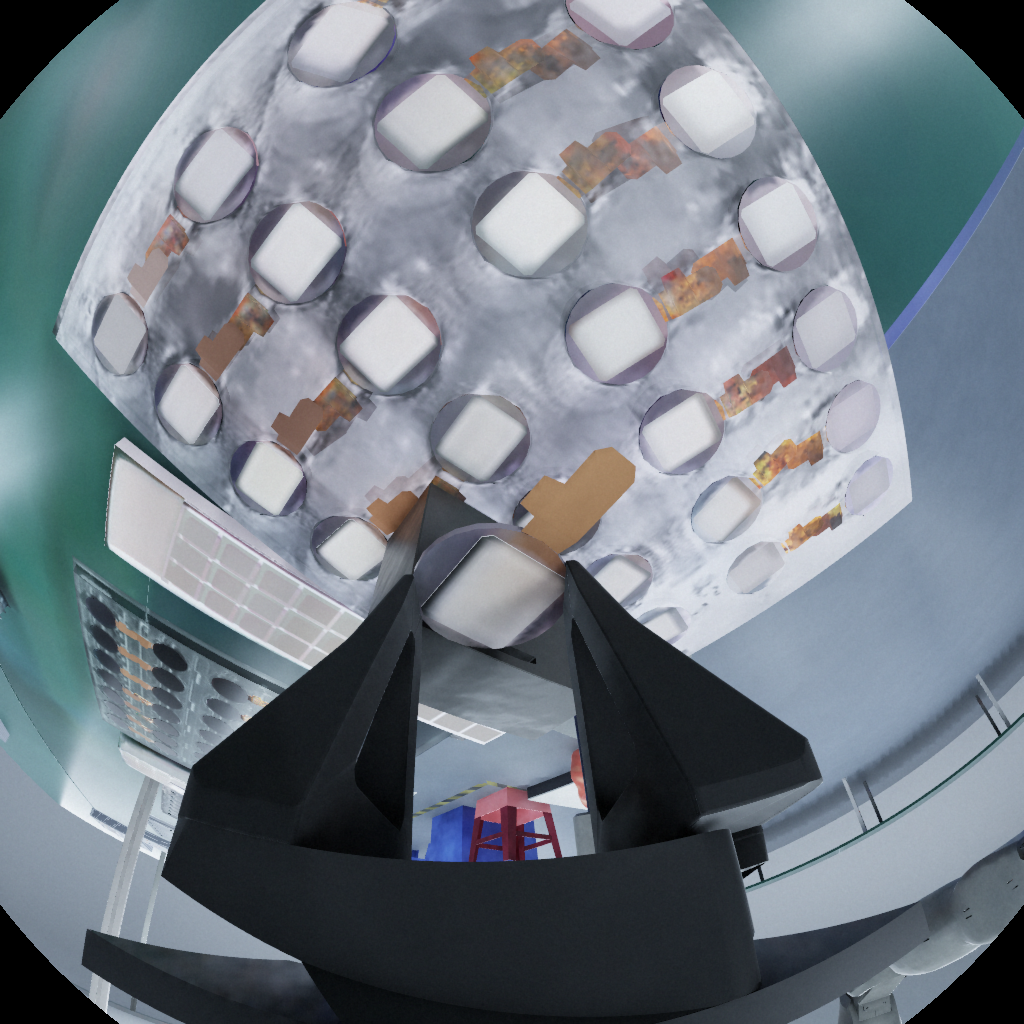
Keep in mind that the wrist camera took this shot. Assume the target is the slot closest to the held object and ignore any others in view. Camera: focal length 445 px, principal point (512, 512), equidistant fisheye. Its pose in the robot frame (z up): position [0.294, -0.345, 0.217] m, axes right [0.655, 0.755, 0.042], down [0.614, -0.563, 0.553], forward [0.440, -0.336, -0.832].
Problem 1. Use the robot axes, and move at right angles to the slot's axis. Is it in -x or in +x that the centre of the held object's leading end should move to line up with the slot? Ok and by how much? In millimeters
+x, 17.3 mm
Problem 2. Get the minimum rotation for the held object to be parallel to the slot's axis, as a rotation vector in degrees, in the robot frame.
[1, 0, -2]
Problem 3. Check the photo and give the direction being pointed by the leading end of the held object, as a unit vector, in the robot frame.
[0.23, -0.97, 0.02]
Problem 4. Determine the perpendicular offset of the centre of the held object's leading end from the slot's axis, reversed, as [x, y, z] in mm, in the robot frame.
[17.3, 3.5, -12.0]
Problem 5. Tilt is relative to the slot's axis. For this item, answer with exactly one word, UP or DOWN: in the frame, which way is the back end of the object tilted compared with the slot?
UP
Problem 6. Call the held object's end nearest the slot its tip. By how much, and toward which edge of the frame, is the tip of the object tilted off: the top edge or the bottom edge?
2° toward the bottom edge
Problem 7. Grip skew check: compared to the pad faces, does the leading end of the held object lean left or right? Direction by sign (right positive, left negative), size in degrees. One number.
-36
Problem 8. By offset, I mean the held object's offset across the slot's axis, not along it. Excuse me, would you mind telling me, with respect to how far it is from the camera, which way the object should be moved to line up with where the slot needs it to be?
Farther from the camera
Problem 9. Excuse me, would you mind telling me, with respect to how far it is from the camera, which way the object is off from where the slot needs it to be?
Too near the camera
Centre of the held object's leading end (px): (450, 637)
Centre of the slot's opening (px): (486, 640)
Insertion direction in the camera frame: [-0.61, 0.67, 0.42]
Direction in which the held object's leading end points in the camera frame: [-0.58, 0.70, 0.41]
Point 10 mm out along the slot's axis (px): (505, 624)
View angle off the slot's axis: 51 degrees
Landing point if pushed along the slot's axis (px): (438, 648)
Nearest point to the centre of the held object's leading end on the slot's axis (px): (499, 629)
